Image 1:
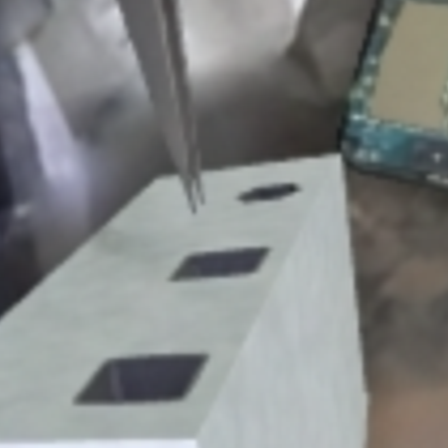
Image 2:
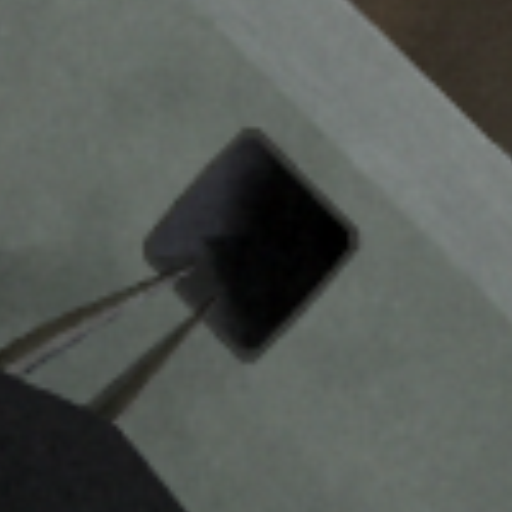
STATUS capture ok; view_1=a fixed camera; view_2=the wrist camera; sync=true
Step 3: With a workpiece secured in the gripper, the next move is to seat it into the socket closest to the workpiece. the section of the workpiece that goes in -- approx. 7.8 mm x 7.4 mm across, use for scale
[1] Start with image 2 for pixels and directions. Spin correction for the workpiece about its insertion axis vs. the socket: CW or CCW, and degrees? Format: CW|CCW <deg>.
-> CCW 13

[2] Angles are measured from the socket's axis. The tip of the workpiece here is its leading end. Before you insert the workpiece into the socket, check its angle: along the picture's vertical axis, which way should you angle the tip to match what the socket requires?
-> Down

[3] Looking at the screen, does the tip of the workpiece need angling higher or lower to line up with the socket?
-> Lower

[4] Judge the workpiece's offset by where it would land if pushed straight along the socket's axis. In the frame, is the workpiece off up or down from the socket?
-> down

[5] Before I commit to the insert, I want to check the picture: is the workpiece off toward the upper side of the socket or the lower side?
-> It's off toward the lower side in the picture.

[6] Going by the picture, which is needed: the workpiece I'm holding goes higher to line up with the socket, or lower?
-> higher

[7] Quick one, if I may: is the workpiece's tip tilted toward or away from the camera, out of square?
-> Away
